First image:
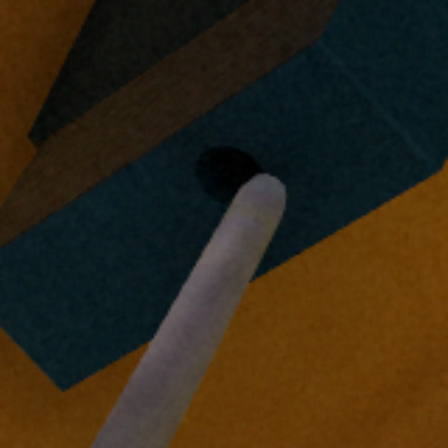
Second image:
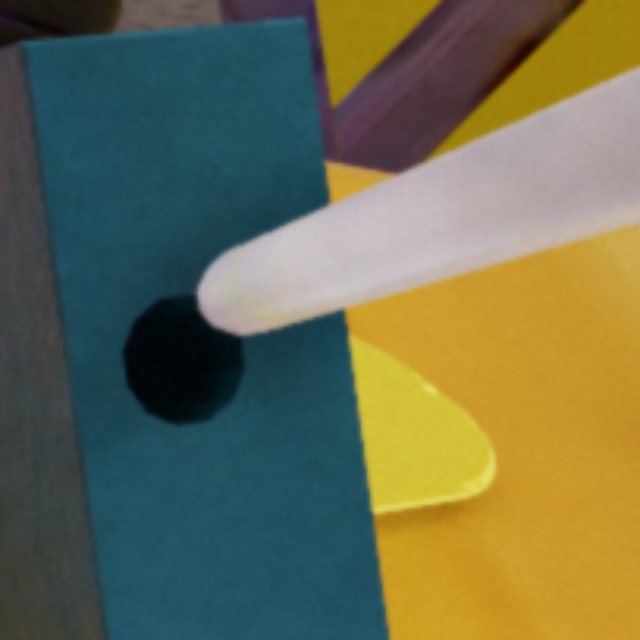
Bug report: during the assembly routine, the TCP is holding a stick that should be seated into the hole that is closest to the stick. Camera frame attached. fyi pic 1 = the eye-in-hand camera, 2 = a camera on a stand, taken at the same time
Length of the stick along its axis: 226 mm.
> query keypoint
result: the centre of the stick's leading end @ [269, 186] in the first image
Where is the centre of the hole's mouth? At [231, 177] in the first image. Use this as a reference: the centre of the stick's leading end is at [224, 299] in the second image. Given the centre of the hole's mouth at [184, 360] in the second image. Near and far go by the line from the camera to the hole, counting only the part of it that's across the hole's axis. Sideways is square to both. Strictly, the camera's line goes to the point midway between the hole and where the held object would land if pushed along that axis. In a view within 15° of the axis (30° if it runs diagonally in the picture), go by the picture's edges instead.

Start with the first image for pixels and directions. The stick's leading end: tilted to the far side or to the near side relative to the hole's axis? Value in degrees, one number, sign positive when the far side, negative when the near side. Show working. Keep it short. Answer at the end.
If it were straight, the stick would be seen about 40° from end-on
It's seen about 35° from end-on
Its rear end leans 40 - 35 = 5° to the near side, so its leading end points to the far side
Final answer: +5

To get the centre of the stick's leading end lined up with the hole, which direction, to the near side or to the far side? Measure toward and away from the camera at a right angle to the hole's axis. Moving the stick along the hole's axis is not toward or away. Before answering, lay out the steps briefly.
The first image: leading end at [269, 186], hole at [231, 177]
The second image: leading end at [224, 299], hole at [184, 360]
Let g be the gap along the axis, d the offset away from the first image's camera, and s the offset to the right in the first image
s ≈ 3.8 mm
In the first image it looks -1.1 mm out along the axis: 0.65 g + 0.76 d - 0.01 s = -1.1
In the second image it looks -3.3 mm across the axis (down is positive): 0.89 d - 0.46 s = -3.3
Solving: g = 0.4 mm, d = -1.7 mm
Final answer: far side
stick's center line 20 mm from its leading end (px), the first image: [211, 294]
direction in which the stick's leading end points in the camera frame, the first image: [0.34, -0.40, 0.85]
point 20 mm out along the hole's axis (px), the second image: [334, 349]
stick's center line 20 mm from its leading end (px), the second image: [360, 249]
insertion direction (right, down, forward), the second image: [-0.47, 0.02, 0.88]
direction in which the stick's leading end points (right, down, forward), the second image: [-0.42, 0.10, 0.90]
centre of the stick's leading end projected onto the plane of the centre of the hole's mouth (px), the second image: [220, 299]
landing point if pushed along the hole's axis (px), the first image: [271, 183]

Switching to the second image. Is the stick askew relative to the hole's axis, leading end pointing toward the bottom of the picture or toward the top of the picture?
down

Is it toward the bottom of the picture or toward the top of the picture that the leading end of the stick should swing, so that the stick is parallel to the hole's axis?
up
